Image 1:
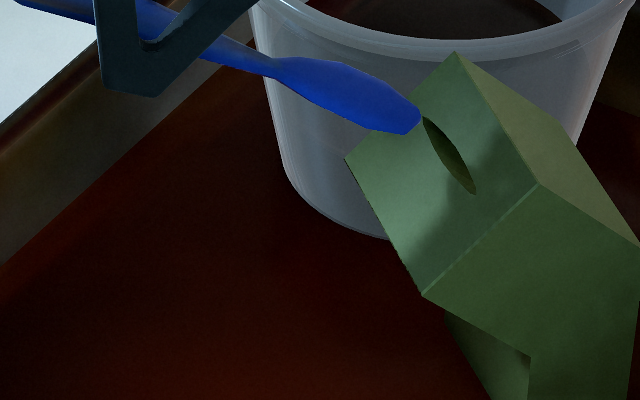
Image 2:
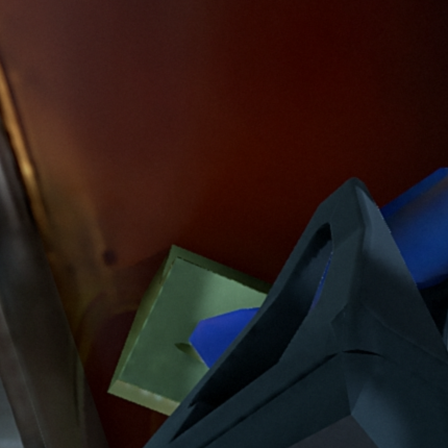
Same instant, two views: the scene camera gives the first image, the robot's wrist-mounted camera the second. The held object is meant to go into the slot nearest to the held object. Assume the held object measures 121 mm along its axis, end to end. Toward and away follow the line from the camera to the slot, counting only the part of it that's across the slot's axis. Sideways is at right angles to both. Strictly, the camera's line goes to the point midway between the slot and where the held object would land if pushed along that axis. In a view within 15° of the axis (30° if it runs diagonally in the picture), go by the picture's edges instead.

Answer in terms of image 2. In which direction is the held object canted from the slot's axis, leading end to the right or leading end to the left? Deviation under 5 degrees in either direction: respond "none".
left

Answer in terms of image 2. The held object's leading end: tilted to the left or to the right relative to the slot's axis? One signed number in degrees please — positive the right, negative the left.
-19

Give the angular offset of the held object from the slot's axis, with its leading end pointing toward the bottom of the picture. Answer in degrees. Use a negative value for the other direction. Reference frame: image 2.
12

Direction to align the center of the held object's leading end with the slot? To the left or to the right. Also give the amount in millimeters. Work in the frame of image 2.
right, 7 mm

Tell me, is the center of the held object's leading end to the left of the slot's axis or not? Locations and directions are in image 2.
yes

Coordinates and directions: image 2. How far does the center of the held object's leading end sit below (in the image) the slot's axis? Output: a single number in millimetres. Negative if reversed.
5

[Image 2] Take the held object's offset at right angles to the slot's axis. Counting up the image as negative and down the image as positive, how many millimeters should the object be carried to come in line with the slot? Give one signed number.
-5 mm
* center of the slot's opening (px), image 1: (449, 155)
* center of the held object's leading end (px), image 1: (416, 115)
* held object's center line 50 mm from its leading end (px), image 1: (249, 56)
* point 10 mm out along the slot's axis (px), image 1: (427, 141)
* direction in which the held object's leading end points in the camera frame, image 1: [0.88, 0.29, 0.39]
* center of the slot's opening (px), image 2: (221, 361)
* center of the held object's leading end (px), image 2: (215, 366)
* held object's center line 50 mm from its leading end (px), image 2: (310, 308)
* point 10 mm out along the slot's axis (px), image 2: (227, 357)
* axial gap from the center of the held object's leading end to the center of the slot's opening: 25 mm
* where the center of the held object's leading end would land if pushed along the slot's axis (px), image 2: (200, 374)
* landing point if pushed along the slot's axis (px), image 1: (472, 150)

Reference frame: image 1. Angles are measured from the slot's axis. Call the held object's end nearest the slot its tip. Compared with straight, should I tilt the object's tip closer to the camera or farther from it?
Farther from the camera.

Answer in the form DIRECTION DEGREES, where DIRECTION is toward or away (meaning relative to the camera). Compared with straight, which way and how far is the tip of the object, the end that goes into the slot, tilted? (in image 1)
toward 19
